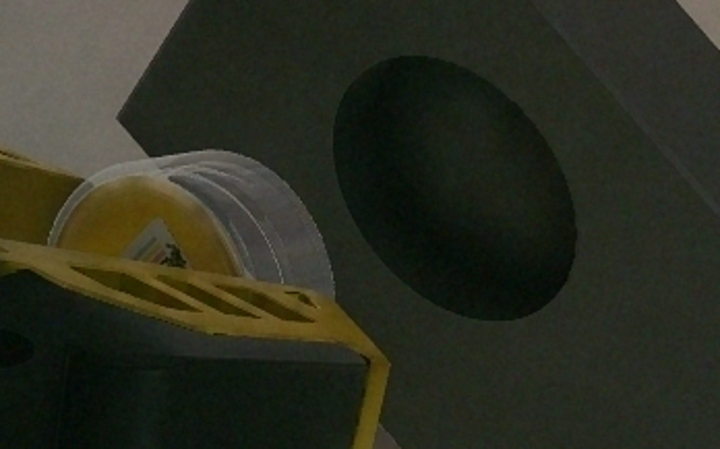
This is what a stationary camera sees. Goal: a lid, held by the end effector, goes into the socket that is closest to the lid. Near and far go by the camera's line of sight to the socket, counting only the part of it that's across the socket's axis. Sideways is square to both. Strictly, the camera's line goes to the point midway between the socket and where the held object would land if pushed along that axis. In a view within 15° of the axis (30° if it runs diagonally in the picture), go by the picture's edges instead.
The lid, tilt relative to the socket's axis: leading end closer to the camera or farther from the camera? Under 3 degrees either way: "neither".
farther
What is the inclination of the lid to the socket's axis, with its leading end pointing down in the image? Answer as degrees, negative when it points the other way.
14
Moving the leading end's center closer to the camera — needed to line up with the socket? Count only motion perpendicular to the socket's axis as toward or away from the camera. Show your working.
Leading end at (223, 287), socket at (449, 193)
Gap along the axis ≈ 16.0 mm
Pushed straight in, it lands at (299, 234)
Its miss has a component of 143.3 px farther from the camera
Scale that way ≈ 4.6 px/mm
Offset = 143.3 / 4.6 = 31.2 mm
Final answer: yes
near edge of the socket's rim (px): (539, 130)
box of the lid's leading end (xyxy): [121, 150, 336, 423]
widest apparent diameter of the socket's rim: 296 px
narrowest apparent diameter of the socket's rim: 203 px
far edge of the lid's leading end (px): (137, 342)
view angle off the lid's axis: 43 degrees
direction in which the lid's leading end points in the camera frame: [0.45, -0.10, 0.89]
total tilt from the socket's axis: 21 degrees
